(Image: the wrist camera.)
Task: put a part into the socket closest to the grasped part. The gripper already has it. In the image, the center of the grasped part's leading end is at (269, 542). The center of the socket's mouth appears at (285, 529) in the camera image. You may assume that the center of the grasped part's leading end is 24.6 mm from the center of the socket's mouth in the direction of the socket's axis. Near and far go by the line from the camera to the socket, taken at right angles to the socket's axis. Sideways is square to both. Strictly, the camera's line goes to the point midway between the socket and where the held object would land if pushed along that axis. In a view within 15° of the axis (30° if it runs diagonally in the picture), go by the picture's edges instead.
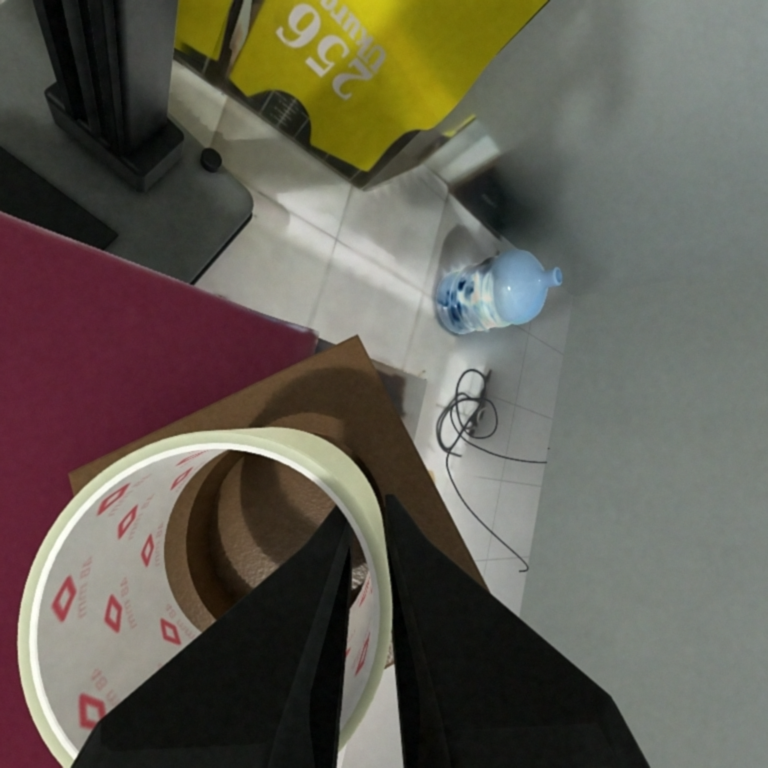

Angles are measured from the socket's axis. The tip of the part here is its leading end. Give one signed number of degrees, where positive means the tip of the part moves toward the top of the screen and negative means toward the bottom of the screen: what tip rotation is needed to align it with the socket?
-9
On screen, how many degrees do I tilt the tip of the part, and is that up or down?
9°, down
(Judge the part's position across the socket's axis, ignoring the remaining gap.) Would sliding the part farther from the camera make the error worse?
No
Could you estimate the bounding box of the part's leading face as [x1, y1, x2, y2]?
[152, 427, 384, 666]
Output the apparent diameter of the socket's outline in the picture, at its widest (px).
221
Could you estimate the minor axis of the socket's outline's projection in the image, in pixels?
198
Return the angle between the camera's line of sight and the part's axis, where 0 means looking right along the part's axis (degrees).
24
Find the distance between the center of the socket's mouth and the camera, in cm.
16.9 cm
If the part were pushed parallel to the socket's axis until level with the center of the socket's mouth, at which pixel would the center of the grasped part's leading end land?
(290, 530)
